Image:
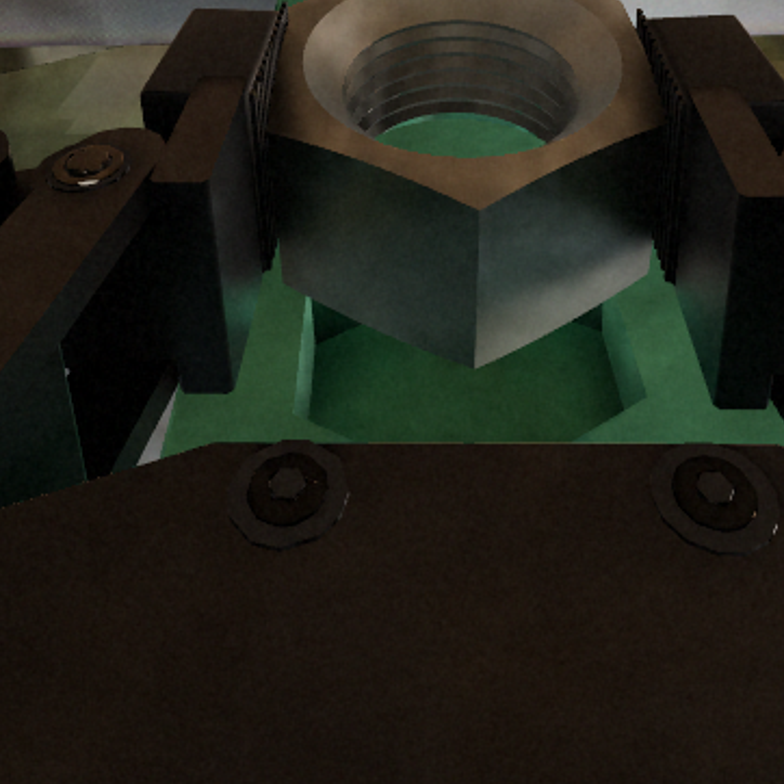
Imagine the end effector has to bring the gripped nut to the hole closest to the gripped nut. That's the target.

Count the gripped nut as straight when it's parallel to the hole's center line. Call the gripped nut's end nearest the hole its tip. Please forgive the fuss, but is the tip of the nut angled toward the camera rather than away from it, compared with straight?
No
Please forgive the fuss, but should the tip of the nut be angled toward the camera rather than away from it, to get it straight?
Yes
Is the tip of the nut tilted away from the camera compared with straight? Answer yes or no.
yes
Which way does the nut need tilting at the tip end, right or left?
Right
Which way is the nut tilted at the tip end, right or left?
Left
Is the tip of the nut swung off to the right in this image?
No.
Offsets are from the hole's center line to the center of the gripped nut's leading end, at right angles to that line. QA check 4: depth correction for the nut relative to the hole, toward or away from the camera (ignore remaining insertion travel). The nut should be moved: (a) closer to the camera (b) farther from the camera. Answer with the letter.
b
